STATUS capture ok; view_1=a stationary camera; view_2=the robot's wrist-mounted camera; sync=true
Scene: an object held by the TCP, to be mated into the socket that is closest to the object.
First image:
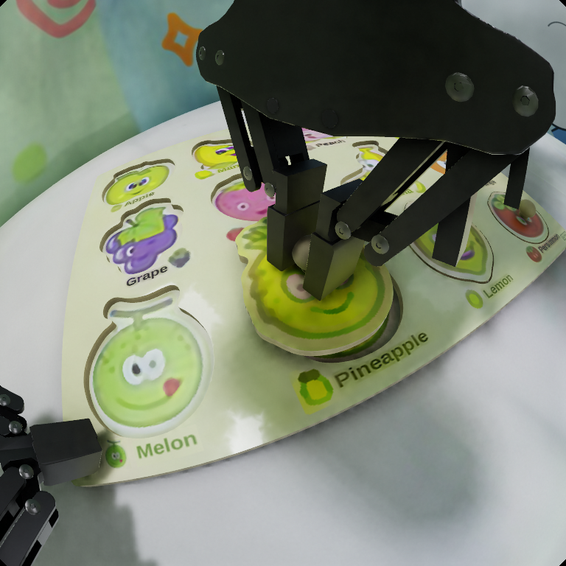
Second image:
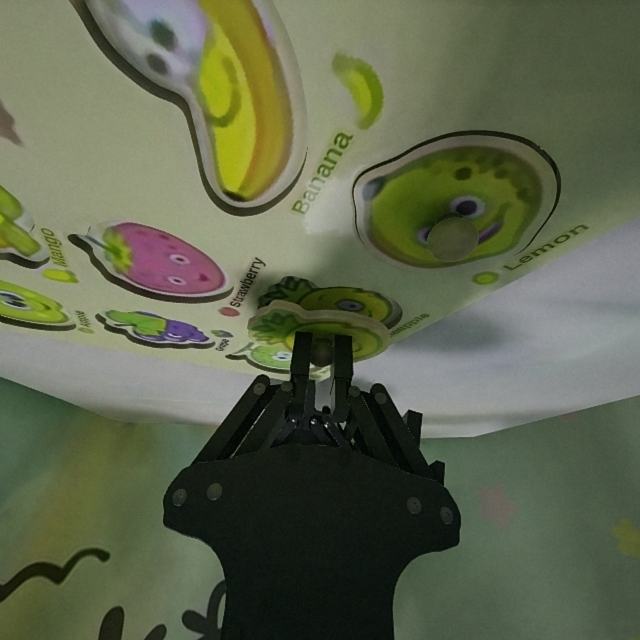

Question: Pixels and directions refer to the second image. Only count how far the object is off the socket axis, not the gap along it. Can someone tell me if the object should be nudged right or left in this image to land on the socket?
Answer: It should be nudged right.
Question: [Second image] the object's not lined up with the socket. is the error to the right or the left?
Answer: to the left
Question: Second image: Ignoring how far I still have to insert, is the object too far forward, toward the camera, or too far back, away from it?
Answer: It's too far back.
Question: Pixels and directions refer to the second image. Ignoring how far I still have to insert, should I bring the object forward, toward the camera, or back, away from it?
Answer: I should bring it forward.
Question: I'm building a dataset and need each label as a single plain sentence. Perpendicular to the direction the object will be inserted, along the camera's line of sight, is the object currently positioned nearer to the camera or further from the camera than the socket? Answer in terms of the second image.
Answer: It is positioned further from the camera.
